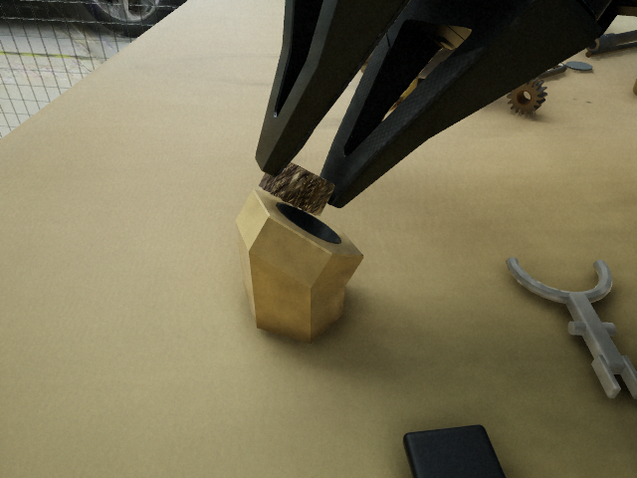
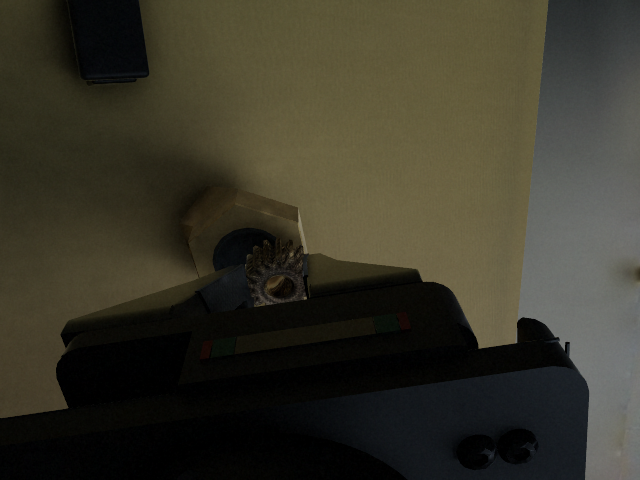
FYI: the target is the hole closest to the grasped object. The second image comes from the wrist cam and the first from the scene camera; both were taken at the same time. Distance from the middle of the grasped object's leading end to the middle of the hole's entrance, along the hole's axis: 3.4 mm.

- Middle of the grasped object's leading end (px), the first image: [289, 200]
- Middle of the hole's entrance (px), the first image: [309, 222]
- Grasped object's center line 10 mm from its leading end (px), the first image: [304, 171]
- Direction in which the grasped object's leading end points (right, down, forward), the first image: [-0.45, 0.88, 0.13]
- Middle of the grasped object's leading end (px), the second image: [278, 265]
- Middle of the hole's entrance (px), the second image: [250, 261]
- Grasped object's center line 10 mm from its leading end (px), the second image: [278, 284]
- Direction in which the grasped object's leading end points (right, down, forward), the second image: [-0.07, -0.56, 0.83]
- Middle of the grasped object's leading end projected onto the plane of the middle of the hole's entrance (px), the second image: [278, 260]
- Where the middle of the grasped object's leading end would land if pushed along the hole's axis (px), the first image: [284, 210]
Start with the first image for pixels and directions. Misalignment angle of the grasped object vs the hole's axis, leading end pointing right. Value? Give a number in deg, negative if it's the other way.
4
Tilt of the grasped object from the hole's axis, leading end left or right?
Right
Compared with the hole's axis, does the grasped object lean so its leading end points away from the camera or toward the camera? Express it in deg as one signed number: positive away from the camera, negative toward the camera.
-7
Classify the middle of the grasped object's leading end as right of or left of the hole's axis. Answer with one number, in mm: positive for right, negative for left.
-9
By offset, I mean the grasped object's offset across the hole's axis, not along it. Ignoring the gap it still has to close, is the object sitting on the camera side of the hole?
Yes
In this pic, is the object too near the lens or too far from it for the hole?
Too near
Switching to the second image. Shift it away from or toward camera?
Away
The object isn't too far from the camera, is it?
No, it isn't.
